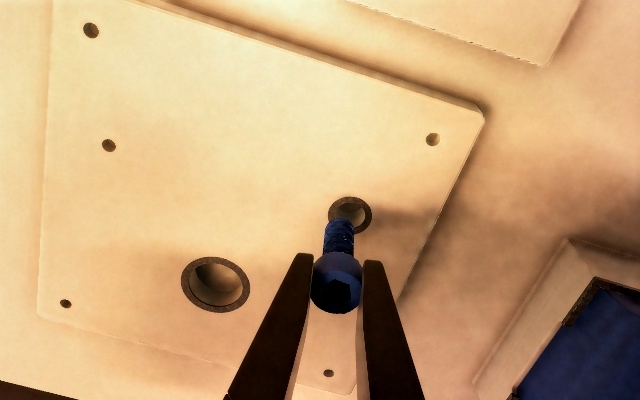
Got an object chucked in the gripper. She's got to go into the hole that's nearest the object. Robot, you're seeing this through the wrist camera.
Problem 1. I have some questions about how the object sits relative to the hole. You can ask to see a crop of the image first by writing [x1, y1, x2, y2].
[280, 170, 430, 320]
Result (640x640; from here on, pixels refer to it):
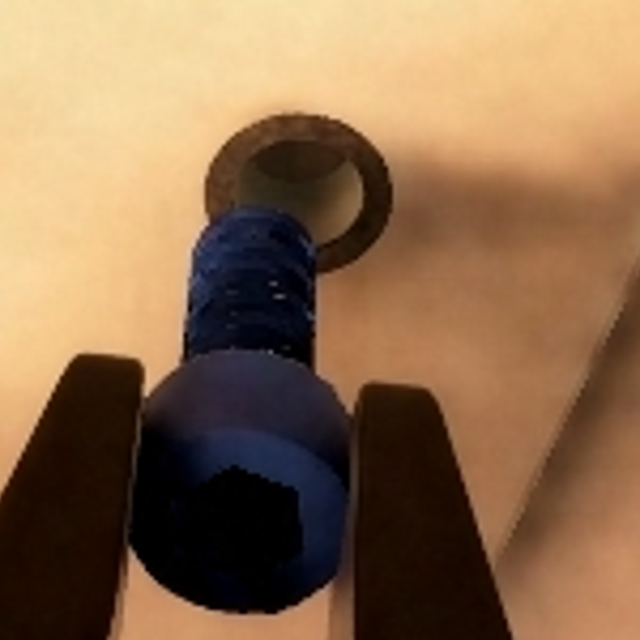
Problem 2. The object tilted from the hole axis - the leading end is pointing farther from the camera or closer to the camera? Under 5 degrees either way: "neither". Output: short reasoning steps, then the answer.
If it were straight, the object would be seen about 31° from end-on
It's seen about 32° from end-on
Its back end leans 32 - 31 = 1° farther from the camera, so its leading end points closer to the camera
Answer: neither
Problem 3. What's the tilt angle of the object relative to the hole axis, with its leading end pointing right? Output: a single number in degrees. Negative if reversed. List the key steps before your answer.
Leading end at (254, 259)
20 mm back along its center line: (245, 442)
If it were straight, that would be at (249, 440)
The difference has a component of 3.4 px left
At about 17.44 px/mm, that's 3.4 / 17.44 = 0.2 mm
Its back end leans asin(0.2 / 20) = 1° that way, so its leading end points right
Answer: +1
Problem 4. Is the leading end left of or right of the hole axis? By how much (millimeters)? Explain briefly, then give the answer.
Leading end at (254, 259), hole at (297, 197)
Gap along the axis ≈ 5.1 mm
Pushed straight in, it lands at (255, 220)
Its miss has a component of 42.4 px left
Scale that way ≈ 14.84 px/mm
Offset = 42.4 / 14.84 = 2.9 mm
Answer: Left, 2.9 mm
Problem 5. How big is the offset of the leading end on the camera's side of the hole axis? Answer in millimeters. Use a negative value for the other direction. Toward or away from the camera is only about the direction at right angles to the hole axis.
-1.8
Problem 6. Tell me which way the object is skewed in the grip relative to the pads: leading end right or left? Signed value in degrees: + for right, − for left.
-1
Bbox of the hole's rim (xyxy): [232, 139, 363, 253]
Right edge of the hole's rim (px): (364, 197)
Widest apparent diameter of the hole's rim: 131 px
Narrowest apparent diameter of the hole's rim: 114 px
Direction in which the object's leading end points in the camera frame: [0.06, -0.47, 0.88]
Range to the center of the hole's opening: 14.5 cm
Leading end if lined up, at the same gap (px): (298, 235)
